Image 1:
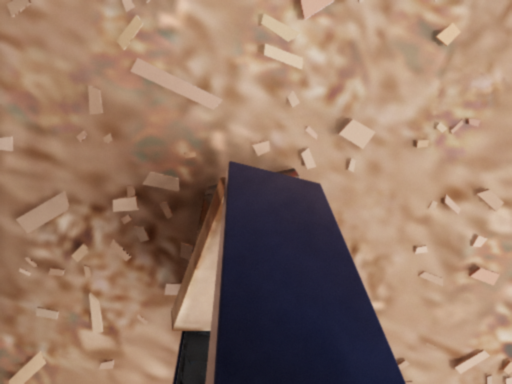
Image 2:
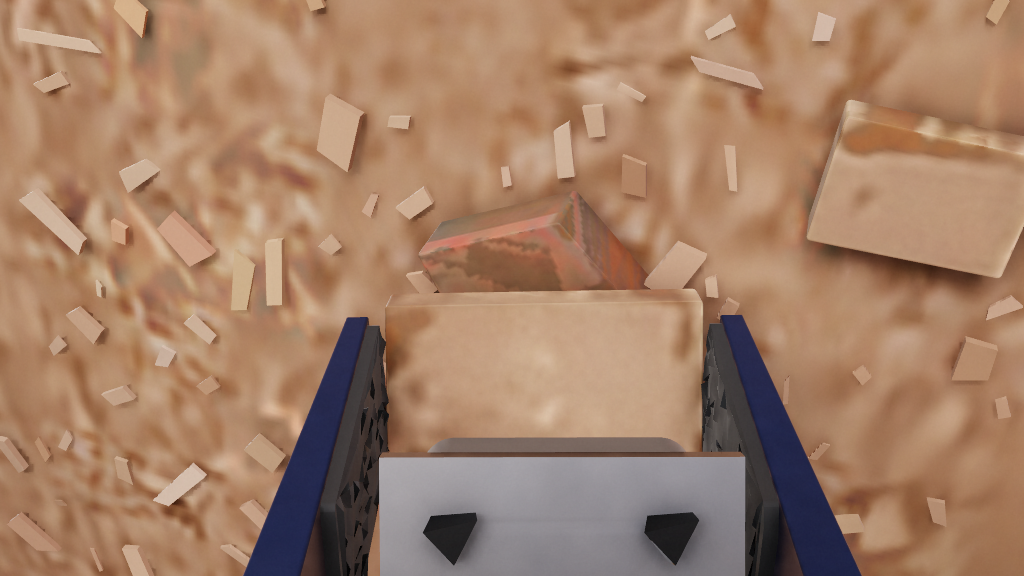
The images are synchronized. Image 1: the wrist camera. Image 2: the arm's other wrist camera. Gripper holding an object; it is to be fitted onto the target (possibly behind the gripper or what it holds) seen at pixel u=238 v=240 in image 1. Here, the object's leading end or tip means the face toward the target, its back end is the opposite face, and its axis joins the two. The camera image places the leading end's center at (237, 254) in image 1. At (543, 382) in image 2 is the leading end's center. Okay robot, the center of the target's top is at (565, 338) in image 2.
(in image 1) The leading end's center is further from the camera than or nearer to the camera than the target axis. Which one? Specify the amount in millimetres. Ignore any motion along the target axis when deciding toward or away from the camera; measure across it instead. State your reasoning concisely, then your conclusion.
Image 1: leading end at (237, 254), target at (238, 240)
Image 2: leading end at (543, 382), target at (565, 338)
Let g be the gap along the axis, d the offset away from image 1's camera, and s the offset to the right in image 1
s ≈ -0.4 mm
In image 1 it looks 4.3 mm out along the axis: 0.35 g + 0.94 d = 4.3
In image 2 it looks 8.8 mm out along the axis: 0.57 g - 0.45 d - 0.69 s = 8.8
Solving: g = 14.3 mm, d = -0.8 mm
Answer: 0.8 mm nearer

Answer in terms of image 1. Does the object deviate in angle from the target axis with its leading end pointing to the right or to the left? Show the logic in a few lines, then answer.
Leading end at (237, 254)
10 mm back along its center line: (243, 275)
If it were straight, that would be at (236, 267)
The difference has a component of 6.6 px to the right
At about 3.31 px/mm, that's 6.6 / 3.31 = 2.0 mm
Its back end leans asin(2.0 / 10) = 12° that way, so its leading end points to the left
Answer: Left

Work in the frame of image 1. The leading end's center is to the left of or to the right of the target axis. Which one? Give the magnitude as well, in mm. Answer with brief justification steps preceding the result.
Leading end at (237, 254), target at (238, 240)
Gap along the axis ≈ 14.3 mm
Pushed straight on, it lands at (237, 238)
Its miss has a component of 1.0 px to the left
Scale that way ≈ 2.78 px/mm
Offset = 1.0 / 2.78 = 0.4 mm
Answer: 0.4 mm left

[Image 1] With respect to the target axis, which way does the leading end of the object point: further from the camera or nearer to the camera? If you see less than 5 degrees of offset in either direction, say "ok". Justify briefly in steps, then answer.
If it were straight, the object would be seen about 23° from end-on
It's seen about 42° from end-on
Its back end leans 42 - 23 = 19° further from the camera, so its leading end points nearer to the camera
Answer: Nearer
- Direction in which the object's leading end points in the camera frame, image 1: [-0.22, -0.52, 0.82]
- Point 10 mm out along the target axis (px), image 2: (552, 367)
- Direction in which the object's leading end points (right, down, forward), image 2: [0.01, -0.25, 0.97]
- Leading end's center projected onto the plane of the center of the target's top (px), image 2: (561, 340)

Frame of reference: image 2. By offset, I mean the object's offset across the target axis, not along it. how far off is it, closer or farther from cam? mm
farther, 0.7 mm

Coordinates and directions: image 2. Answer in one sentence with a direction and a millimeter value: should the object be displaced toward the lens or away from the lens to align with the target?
It should be displaced 0.7 mm toward the lens.

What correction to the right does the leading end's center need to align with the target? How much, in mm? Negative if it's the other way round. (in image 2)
+0.5
